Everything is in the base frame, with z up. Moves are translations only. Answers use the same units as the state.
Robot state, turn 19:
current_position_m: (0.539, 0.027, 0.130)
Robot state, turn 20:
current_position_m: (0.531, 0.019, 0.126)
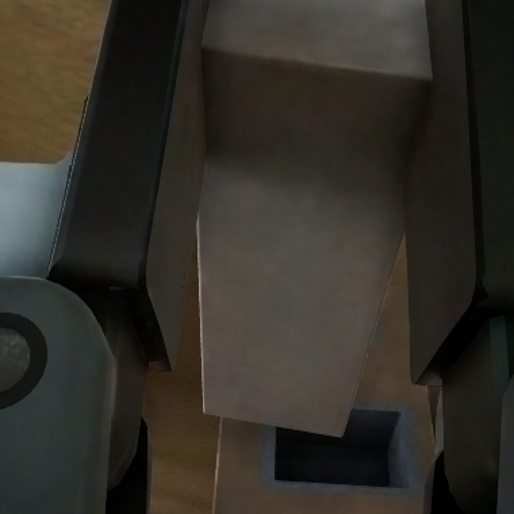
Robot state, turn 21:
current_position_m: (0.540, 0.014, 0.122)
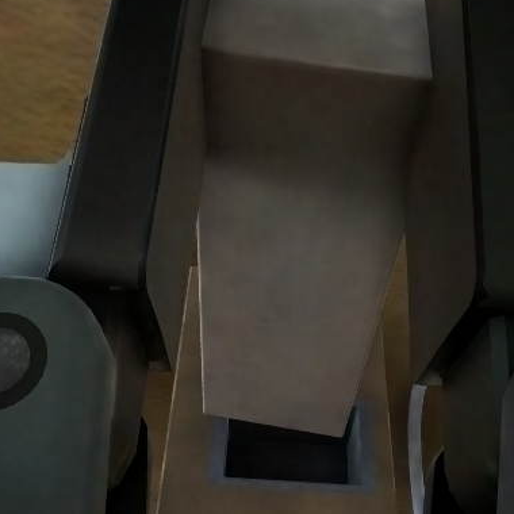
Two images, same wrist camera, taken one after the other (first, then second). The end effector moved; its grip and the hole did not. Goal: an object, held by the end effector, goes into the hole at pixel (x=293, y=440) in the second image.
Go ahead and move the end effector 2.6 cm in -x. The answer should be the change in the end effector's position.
(-0.026, 0.000, 0.000)

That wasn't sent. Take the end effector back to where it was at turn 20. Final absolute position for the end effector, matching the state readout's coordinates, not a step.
(0.531, 0.019, 0.126)
